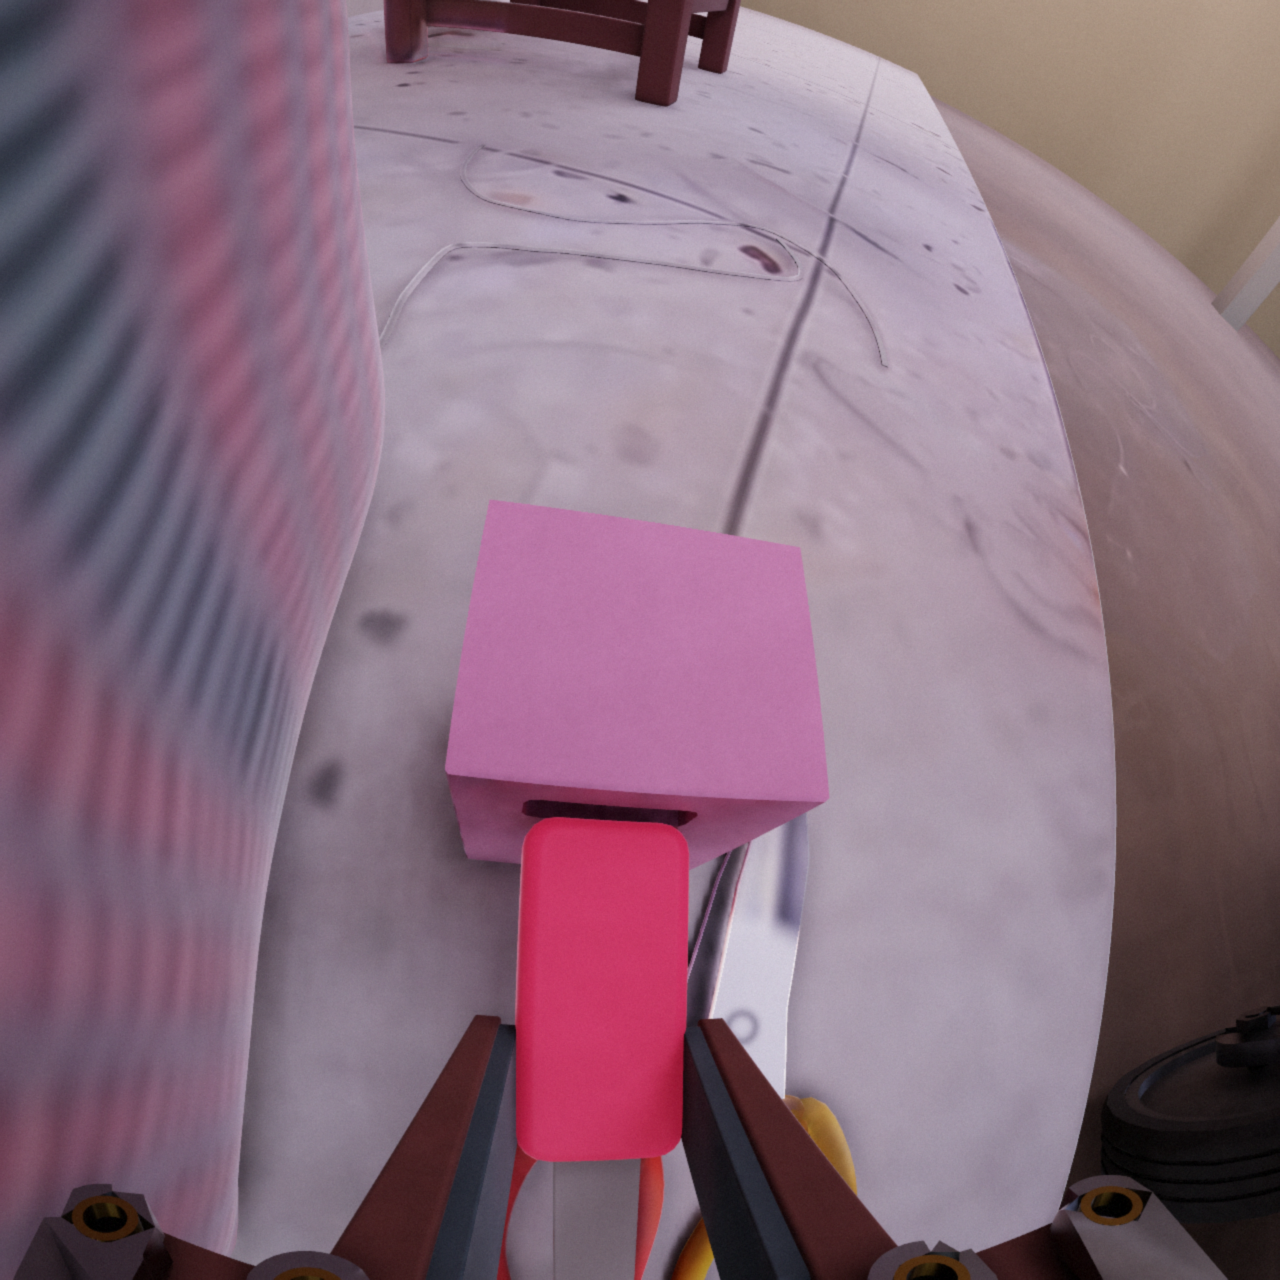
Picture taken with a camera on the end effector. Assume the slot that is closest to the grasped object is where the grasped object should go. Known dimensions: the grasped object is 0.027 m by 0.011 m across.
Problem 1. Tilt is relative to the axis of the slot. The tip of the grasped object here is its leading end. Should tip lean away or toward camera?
away
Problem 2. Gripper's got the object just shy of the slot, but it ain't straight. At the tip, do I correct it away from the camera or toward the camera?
Away
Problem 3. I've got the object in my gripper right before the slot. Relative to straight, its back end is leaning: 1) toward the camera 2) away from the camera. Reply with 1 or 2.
2
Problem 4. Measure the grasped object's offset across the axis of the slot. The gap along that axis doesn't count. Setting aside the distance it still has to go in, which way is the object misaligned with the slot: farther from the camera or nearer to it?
Nearer
